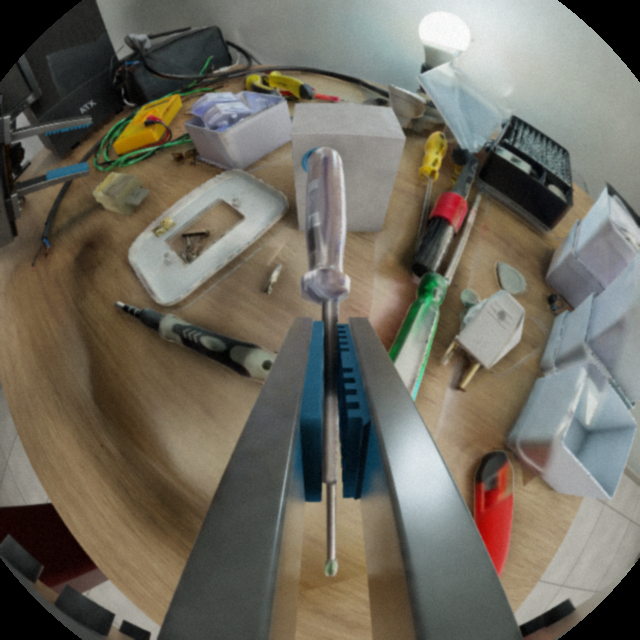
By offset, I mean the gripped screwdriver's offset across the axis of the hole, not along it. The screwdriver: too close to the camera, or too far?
Too close

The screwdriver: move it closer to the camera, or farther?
Farther

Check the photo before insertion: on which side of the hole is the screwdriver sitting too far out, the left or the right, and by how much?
The right, 1.9 mm
